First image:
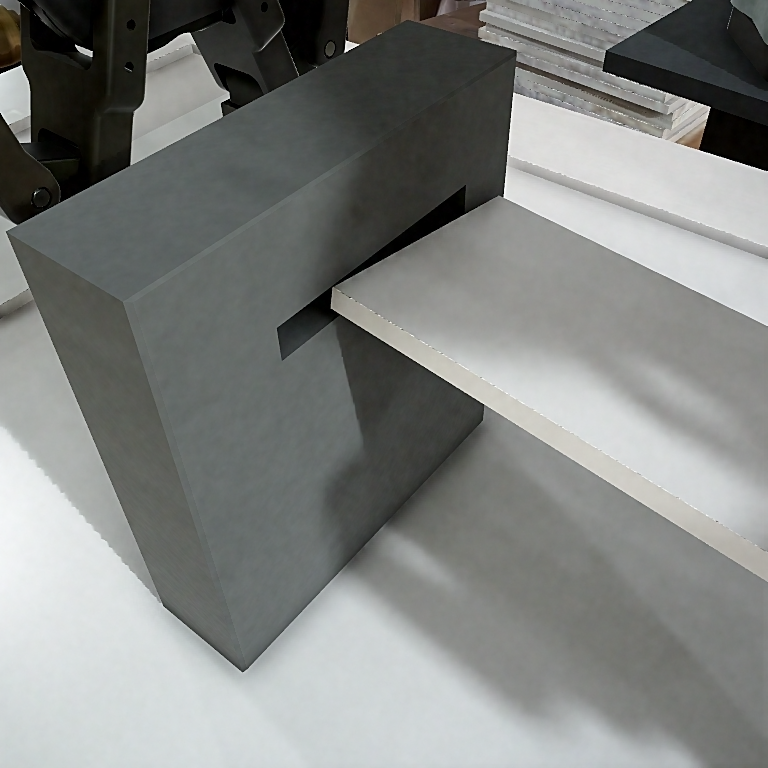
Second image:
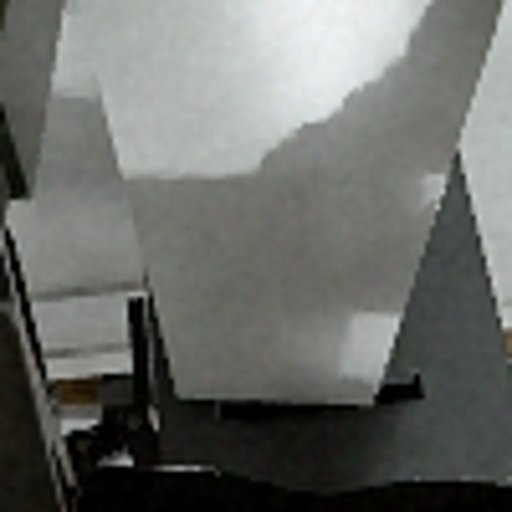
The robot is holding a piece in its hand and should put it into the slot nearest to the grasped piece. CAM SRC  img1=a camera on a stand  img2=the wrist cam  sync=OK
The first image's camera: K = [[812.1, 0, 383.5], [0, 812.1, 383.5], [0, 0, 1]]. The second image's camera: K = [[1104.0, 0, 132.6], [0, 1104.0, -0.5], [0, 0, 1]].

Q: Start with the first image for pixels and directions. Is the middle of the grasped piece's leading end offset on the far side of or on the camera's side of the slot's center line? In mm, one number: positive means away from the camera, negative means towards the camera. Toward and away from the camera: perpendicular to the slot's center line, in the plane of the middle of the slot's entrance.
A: +10.1

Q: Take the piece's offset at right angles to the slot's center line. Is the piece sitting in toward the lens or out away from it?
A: out

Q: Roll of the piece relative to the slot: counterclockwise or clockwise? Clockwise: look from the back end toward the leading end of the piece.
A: clockwise

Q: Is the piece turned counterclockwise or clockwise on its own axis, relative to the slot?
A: clockwise

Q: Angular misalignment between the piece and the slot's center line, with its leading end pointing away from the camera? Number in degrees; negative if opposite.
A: -1

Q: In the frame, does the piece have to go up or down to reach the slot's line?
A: It has to go down in the frame.

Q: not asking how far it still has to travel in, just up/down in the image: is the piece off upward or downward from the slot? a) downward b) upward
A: b
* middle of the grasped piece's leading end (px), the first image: (422, 246)
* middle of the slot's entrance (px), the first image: (381, 265)
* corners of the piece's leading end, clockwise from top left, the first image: (332, 286), (498, 195), (494, 214), (330, 308)
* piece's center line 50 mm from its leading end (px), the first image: (642, 367)
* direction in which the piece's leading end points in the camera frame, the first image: [-0.76, -0.50, 0.42]
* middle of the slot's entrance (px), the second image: (318, 396)
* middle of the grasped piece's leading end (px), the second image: (274, 392)
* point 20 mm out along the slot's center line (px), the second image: (319, 382)
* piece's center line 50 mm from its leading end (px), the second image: (276, 339)
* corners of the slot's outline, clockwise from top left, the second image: (215, 392), (418, 370), (424, 399), (218, 421)
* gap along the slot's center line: 1.0 mm
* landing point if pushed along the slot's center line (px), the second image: (274, 393)
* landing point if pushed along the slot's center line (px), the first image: (418, 244)

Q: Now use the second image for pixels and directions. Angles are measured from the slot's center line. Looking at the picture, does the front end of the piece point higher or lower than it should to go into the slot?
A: lower

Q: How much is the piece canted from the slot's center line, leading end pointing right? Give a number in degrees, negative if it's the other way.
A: -2

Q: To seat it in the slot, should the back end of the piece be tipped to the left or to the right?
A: left

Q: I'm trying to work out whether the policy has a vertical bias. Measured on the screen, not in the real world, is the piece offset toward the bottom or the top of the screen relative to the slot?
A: Top

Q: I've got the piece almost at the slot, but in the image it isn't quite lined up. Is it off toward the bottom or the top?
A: top
